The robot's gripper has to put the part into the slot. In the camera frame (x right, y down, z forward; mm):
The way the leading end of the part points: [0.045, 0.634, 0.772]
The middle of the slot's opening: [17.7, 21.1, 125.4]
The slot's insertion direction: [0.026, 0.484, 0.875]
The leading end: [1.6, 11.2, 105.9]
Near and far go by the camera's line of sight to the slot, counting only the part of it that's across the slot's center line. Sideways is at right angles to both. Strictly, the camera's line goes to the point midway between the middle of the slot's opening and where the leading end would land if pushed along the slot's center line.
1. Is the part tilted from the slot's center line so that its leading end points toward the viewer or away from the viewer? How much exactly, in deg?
Toward, 10 degrees
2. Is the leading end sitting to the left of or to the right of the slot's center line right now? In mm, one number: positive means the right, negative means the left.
-15.2
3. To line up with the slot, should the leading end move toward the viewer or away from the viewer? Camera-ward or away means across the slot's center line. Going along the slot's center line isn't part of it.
Away
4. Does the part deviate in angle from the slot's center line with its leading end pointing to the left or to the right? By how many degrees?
Right, 3 degrees
